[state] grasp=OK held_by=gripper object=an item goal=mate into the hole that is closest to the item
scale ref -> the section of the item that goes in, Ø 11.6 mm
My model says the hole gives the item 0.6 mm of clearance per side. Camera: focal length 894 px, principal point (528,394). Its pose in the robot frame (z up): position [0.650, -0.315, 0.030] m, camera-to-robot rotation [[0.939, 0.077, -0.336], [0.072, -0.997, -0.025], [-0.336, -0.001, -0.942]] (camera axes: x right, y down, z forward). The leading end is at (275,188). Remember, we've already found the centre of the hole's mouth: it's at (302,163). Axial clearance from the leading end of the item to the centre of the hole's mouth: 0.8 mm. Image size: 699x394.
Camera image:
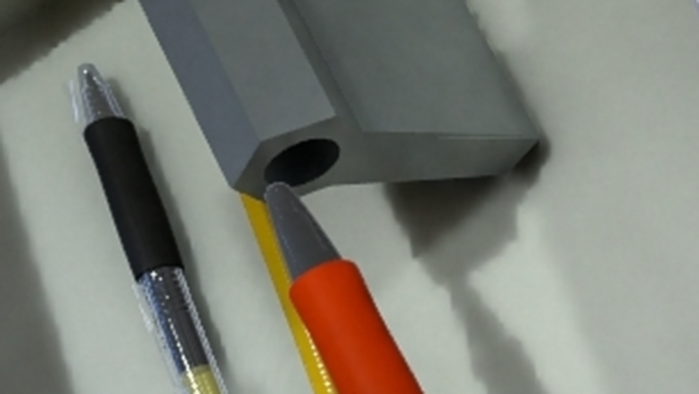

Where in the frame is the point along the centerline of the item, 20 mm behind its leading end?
(329,294)

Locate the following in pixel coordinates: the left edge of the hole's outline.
(265,180)

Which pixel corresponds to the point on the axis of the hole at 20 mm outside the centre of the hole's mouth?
(357,271)

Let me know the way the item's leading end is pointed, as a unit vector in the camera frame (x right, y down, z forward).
[-0.47, -0.86, 0.19]

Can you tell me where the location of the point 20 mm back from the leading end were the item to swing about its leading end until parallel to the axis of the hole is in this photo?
(329,296)

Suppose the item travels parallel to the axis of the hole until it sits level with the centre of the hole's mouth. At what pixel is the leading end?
(273,184)

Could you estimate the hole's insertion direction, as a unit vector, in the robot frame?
[-0.56, 0.83, 0.00]

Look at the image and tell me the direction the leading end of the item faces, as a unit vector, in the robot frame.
[-0.57, 0.82, -0.02]

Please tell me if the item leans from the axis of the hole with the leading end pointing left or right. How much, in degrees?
left, 0.4 deg
